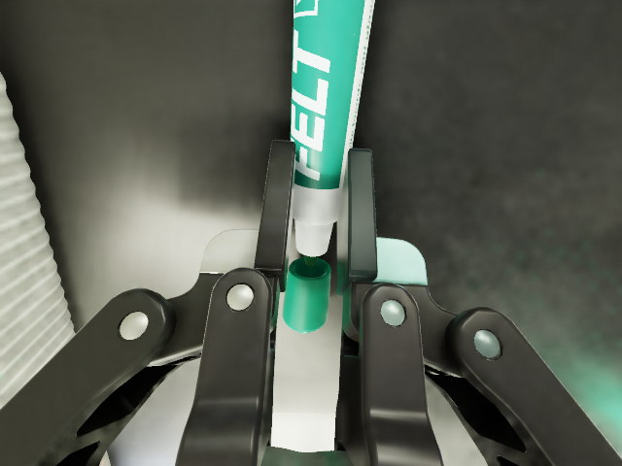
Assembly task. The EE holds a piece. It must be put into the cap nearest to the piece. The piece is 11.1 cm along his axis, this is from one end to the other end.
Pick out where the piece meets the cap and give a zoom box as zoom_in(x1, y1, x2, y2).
zoom_in(250, 140, 420, 310)
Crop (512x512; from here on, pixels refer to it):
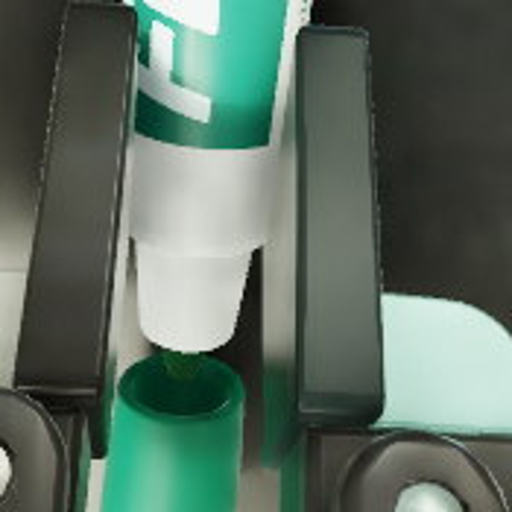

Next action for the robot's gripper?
Tilt the piece's tail end 5° further from the camera, pivoting on its leading end. Shift the piece 1.5 mm further from the camera. Then push it straight in.

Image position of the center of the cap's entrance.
[182, 384]

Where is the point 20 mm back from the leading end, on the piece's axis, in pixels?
[195, 228]

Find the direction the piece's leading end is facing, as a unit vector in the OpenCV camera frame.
[-0.07, 0.86, 0.50]

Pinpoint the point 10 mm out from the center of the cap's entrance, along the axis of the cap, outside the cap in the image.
[189, 313]

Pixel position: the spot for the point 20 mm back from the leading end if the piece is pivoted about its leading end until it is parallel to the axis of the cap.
[197, 221]

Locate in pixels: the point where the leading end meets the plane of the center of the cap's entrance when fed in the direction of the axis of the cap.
[180, 391]

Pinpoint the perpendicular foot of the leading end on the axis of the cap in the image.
[183, 368]
